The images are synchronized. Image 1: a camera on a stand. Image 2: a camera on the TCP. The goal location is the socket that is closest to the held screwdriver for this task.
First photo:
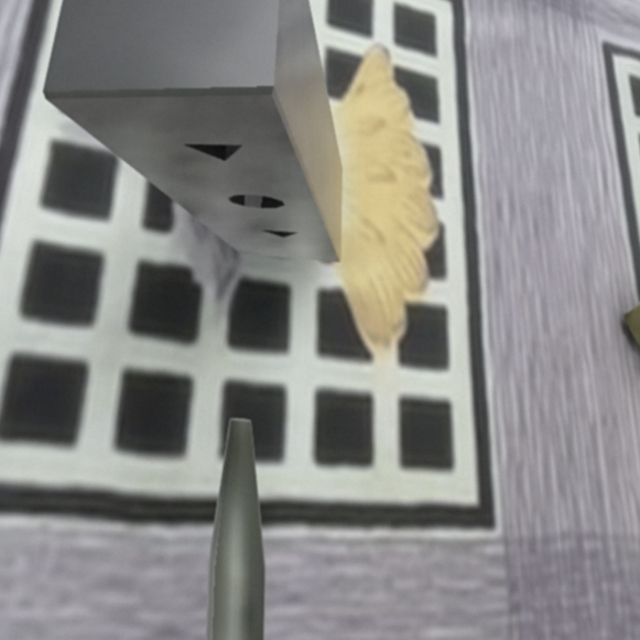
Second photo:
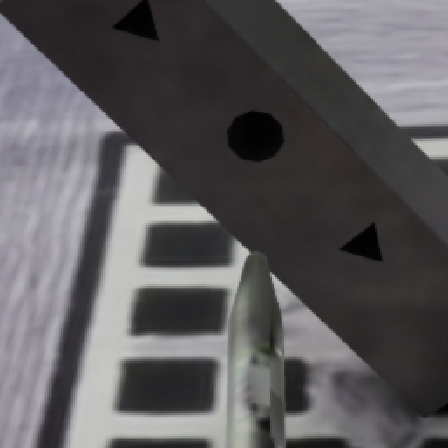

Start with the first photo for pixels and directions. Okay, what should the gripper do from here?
Shift the held screwdriver 3.1 mm to the near side. Then slide it straight in.
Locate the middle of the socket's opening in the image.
[256, 201]
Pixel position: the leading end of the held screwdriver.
[240, 419]
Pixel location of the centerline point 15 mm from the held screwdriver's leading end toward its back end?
[235, 569]
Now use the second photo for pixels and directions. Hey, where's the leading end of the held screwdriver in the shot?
[256, 260]
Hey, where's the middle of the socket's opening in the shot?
[255, 136]
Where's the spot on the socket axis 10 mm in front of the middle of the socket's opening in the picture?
[251, 174]
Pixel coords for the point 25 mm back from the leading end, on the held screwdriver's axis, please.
[252, 377]
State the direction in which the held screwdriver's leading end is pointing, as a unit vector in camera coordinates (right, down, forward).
[0.08, -0.60, 0.79]
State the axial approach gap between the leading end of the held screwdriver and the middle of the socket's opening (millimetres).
26.1 mm
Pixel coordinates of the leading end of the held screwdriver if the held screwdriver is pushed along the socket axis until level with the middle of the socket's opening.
[267, 155]
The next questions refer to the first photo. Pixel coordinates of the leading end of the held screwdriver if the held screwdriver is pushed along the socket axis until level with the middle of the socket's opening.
[255, 206]
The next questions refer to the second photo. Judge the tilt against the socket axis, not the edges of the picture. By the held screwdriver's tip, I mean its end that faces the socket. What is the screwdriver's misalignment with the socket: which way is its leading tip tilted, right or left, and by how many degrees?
Left, 2 degrees
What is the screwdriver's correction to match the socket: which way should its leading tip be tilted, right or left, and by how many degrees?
Right, 2 degrees
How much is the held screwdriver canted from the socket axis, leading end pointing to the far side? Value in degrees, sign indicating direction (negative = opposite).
+1
